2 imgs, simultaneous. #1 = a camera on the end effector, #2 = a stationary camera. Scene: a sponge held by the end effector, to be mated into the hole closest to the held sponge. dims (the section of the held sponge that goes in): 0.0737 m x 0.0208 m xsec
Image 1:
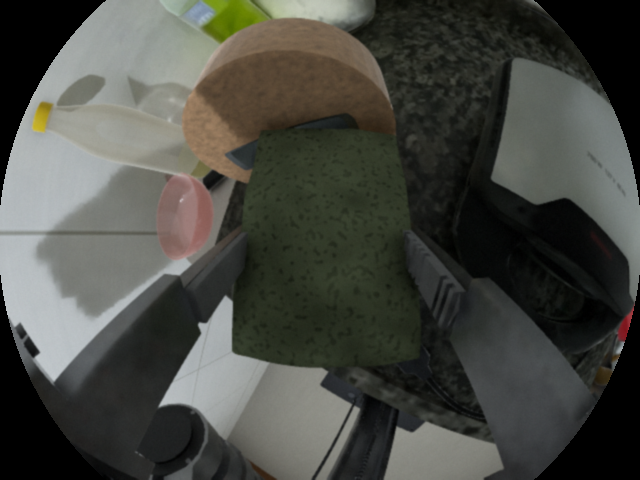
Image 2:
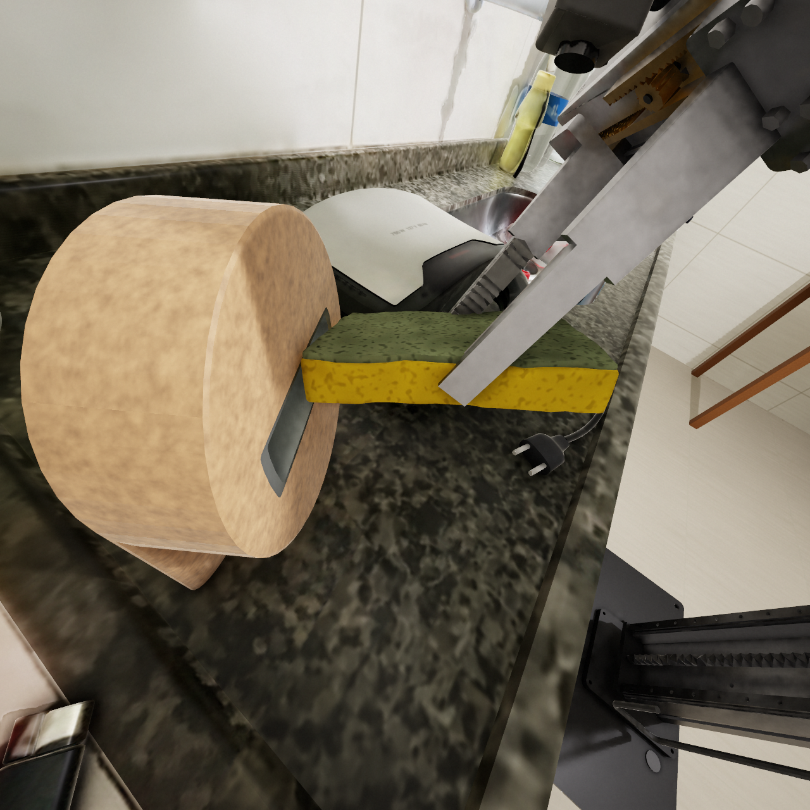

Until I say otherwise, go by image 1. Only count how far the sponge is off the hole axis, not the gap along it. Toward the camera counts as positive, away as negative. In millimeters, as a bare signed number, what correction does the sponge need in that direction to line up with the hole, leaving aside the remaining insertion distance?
-11.5

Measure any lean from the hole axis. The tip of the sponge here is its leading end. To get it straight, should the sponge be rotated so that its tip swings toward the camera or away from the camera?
Toward the camera

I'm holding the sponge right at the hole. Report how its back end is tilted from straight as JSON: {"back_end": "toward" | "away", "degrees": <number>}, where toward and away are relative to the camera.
{"back_end": "toward", "degrees": 4}

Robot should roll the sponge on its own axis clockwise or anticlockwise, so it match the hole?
anticlockwise

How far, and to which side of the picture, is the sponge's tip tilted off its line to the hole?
2° to the right

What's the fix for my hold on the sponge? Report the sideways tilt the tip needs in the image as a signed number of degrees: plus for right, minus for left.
-2°

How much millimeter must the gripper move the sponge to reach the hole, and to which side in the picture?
22.8 mm to the left
